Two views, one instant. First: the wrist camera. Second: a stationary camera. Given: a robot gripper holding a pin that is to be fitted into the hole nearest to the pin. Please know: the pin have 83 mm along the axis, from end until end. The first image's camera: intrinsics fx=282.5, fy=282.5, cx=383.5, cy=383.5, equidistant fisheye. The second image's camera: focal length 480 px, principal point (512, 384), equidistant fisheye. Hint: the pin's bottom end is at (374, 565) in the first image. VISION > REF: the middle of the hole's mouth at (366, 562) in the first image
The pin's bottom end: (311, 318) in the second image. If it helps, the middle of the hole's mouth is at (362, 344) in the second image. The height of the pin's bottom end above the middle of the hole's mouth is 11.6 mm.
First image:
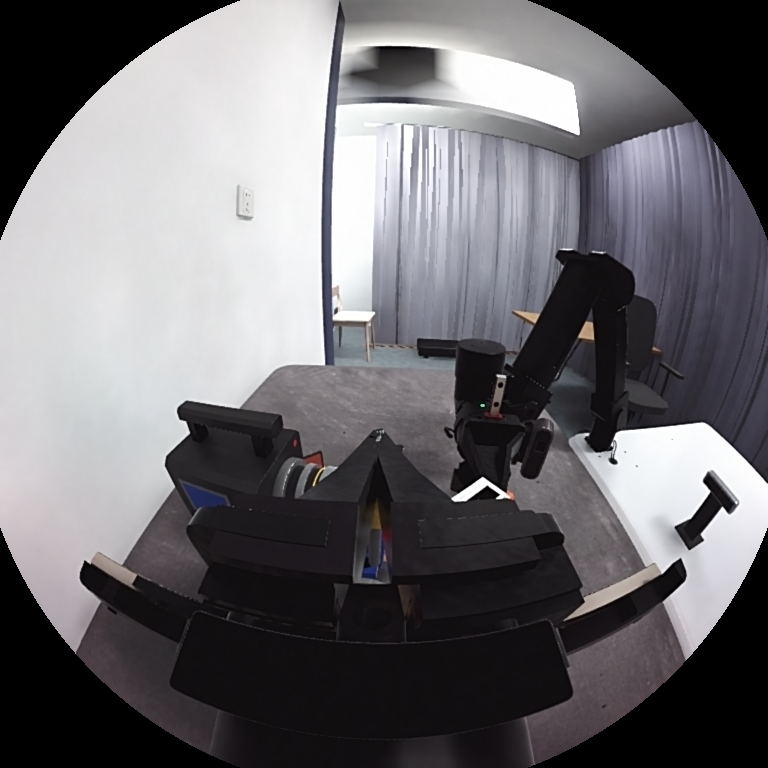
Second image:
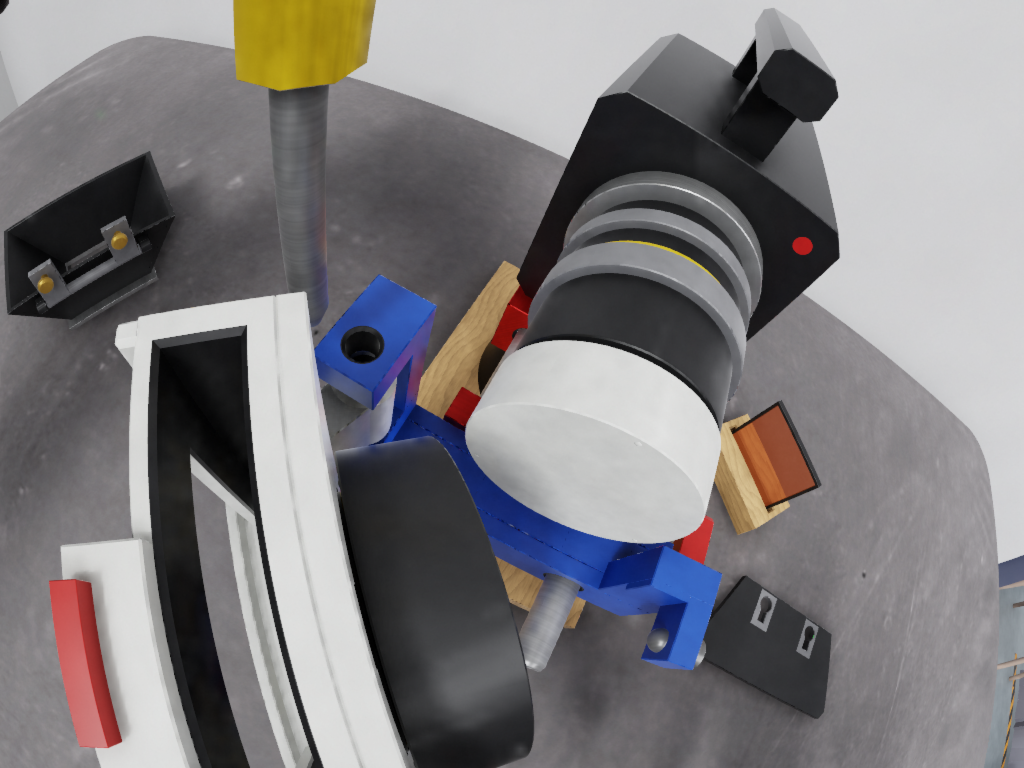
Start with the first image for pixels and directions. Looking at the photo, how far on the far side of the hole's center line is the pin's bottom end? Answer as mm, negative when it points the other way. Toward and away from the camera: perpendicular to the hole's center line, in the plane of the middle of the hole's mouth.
-8
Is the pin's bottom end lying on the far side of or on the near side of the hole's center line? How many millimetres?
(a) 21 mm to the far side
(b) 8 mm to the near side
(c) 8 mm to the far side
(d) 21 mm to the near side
b
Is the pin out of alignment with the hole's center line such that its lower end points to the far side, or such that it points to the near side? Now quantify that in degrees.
1° to the near side
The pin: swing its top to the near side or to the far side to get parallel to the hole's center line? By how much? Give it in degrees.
1° to the near side
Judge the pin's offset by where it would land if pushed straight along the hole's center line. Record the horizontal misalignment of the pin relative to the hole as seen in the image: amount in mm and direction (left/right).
5 mm right
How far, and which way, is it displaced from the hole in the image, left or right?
5 mm right
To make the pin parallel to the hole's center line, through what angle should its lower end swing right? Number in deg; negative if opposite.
0
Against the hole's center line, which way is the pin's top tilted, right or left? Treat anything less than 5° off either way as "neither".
neither
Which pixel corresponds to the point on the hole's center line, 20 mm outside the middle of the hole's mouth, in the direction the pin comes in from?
(365, 548)
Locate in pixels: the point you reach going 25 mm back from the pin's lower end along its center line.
(374, 545)
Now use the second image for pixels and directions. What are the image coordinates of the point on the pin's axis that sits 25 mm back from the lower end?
(302, 222)
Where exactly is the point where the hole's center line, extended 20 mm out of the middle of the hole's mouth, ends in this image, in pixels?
(363, 284)
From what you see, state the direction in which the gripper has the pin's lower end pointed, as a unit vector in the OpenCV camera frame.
[-0.28, 0.44, 0.85]
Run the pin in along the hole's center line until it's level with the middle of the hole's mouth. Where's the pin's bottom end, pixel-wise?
(316, 350)
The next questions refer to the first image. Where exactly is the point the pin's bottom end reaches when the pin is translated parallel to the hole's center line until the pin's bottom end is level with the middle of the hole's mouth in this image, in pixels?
(374, 572)
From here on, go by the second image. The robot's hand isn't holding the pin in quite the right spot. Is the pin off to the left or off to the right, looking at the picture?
It's off to the left.
